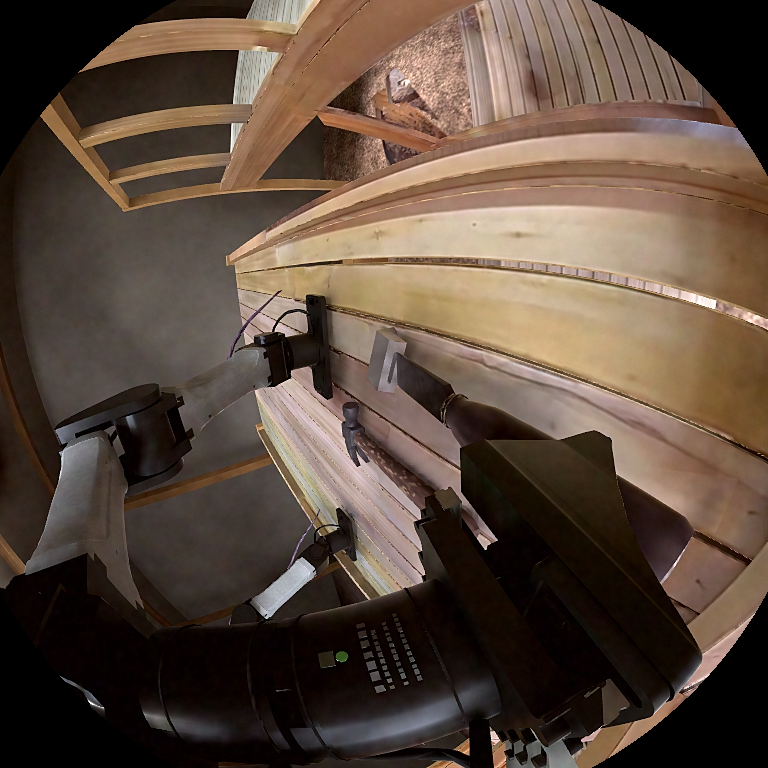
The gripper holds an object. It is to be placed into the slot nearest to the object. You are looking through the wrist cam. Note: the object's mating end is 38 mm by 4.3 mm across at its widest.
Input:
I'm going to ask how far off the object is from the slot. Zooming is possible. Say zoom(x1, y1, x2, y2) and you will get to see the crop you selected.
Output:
zoom(330, 310, 490, 470)
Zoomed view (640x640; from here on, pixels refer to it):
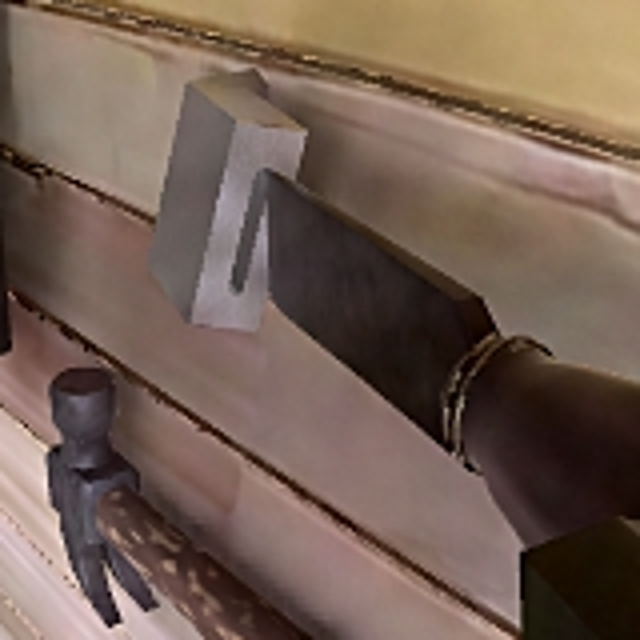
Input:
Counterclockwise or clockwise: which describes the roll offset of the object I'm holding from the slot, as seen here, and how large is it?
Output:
Counterclockwise, 15°.
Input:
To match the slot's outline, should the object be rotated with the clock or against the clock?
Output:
with
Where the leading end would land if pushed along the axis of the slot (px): (249, 215)
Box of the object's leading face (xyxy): [264, 168, 271, 298]
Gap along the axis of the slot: 15.8 mm
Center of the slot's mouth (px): (249, 232)
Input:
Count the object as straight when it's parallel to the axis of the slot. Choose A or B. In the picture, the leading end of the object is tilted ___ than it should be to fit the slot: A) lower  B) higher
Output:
A
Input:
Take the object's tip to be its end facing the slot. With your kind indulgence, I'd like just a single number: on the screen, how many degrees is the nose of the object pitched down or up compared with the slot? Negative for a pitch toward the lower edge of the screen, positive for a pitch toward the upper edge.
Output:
-4°
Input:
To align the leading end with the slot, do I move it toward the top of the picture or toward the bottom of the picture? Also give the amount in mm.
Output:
Down, 5.2 mm
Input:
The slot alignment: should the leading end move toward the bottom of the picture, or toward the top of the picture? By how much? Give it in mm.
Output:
Down, 5.2 mm
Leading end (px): (268, 234)
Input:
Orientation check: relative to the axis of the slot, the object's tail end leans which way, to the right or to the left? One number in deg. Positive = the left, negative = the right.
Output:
-2
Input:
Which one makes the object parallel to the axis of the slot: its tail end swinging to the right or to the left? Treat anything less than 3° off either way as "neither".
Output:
neither
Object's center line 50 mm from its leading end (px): (346, 290)
